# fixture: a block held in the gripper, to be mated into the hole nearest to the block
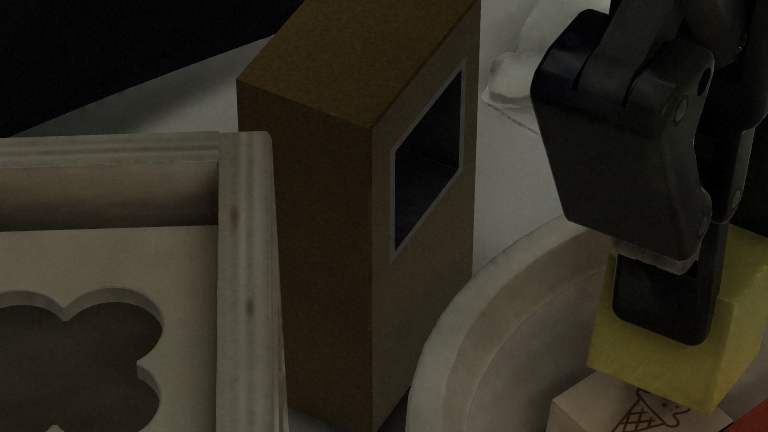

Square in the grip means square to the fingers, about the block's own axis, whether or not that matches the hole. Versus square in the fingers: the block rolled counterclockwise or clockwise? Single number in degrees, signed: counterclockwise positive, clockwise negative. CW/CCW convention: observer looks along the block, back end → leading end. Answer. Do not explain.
-10
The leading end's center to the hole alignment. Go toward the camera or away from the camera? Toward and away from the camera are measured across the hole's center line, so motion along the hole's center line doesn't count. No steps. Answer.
away
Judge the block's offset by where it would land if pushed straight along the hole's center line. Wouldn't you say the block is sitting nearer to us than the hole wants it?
Yes
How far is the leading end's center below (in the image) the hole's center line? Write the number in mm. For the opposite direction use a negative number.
+9.6
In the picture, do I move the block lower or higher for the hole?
Move it higher in the picture.
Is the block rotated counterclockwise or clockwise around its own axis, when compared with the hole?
clockwise
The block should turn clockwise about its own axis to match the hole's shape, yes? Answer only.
no
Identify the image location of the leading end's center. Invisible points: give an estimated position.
(623, 280)
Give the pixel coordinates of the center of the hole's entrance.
(428, 160)
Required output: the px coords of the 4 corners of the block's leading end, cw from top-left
(662, 195), (638, 306), (584, 366), (607, 253)
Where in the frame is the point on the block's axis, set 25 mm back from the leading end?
(727, 321)
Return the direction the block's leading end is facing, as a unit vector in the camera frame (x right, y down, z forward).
[-0.88, -0.35, 0.34]
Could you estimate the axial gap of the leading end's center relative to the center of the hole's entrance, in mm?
56.6 mm
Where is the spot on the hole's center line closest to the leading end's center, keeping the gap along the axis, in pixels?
(649, 244)
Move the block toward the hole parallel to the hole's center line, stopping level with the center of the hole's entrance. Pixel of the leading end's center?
(399, 194)
